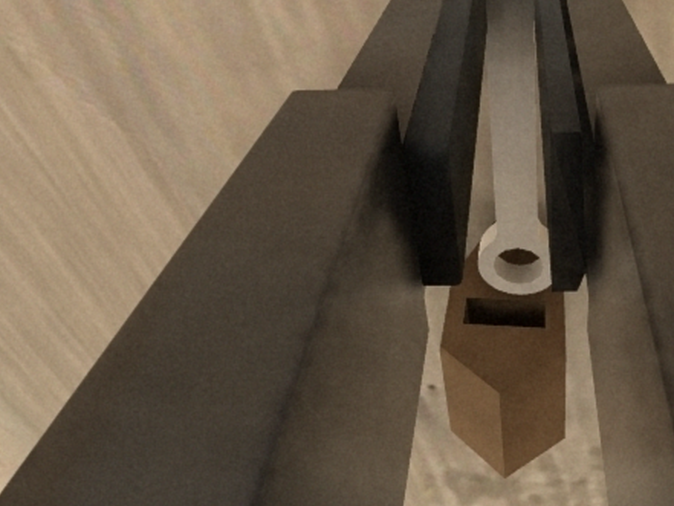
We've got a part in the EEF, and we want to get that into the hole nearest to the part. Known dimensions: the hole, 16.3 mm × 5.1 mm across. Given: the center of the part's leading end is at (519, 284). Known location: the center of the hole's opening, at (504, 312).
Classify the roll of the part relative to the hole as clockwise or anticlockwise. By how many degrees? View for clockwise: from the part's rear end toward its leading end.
anticlockwise, 1°
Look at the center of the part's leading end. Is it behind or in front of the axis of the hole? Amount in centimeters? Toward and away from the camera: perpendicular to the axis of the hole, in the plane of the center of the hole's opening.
in front, 0.2 cm
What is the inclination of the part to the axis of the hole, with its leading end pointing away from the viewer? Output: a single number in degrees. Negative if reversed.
-2
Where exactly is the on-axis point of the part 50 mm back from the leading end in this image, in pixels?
(509, 60)
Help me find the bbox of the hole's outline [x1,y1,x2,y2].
[462, 297, 545, 328]
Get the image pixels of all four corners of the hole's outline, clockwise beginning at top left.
(466, 297), (545, 301), (545, 328), (462, 323)
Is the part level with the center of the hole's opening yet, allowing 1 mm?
no
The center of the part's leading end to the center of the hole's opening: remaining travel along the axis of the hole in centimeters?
1.1 cm
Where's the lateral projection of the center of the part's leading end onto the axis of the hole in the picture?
(502, 276)
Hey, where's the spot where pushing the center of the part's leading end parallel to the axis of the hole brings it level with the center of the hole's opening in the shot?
(521, 321)
